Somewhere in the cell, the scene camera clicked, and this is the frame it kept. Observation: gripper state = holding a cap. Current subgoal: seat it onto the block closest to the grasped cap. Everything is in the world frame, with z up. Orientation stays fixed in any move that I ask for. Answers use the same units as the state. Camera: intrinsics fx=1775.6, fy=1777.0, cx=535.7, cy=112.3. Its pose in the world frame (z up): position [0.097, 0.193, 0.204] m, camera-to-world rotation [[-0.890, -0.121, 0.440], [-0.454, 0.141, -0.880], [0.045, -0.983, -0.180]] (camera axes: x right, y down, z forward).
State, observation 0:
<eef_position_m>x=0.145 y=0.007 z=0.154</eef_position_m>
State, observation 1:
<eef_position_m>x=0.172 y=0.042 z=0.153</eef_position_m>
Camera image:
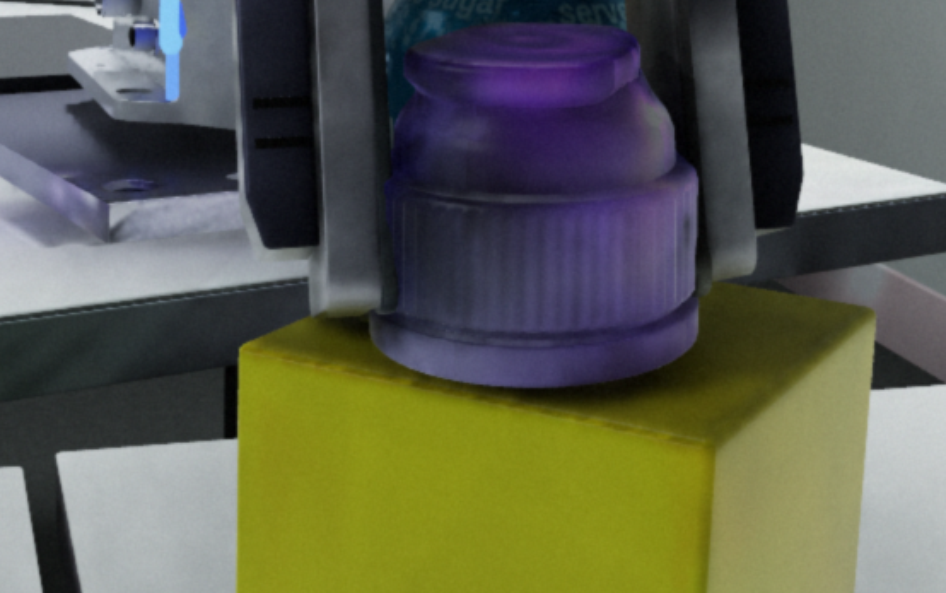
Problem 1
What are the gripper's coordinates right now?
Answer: x=0.172 y=0.042 z=0.153

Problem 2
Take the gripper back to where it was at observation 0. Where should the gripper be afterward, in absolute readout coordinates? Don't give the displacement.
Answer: x=0.145 y=0.007 z=0.154

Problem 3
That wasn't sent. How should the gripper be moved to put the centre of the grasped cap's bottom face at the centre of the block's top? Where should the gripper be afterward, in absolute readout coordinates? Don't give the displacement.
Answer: x=0.172 y=0.032 z=0.151
